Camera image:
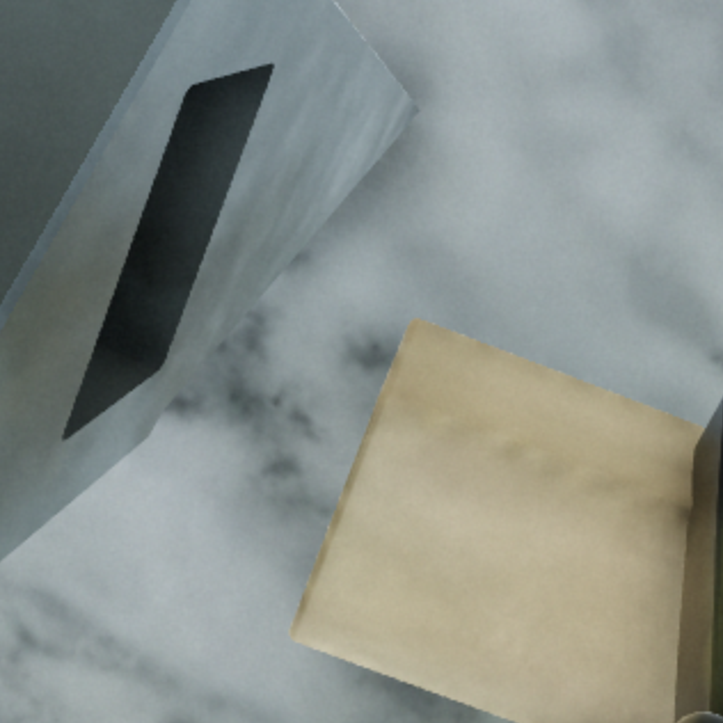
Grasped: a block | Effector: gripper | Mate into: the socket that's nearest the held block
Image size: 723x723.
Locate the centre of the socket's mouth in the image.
(173, 243)
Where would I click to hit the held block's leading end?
(350, 473)
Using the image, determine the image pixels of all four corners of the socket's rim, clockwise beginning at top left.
(187, 85), (276, 61), (162, 368), (59, 445)
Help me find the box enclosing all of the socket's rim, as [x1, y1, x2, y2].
[59, 61, 276, 445]
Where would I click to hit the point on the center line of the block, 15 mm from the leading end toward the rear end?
(517, 536)
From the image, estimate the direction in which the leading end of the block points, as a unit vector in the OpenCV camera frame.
[-0.93, -0.36, -0.05]
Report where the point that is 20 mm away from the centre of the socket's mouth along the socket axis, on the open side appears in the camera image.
(419, 356)
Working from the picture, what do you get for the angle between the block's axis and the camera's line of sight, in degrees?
89.4
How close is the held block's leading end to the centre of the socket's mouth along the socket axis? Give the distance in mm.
17 mm
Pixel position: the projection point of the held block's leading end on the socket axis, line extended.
(388, 341)
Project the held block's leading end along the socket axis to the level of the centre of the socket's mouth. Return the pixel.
(161, 386)
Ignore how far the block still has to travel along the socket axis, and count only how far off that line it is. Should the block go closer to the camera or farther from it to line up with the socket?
Closer
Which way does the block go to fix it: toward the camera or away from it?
Toward the camera, 16 mm.
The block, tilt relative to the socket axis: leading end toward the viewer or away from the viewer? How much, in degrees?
5.1° toward
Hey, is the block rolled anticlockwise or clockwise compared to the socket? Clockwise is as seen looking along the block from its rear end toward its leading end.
anticlockwise
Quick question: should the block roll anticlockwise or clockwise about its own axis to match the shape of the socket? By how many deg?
6.6° clockwise
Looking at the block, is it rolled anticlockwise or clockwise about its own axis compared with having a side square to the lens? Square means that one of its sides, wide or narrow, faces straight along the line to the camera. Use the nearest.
anticlockwise
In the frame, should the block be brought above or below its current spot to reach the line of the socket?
Above
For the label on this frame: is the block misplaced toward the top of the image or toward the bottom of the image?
Bottom
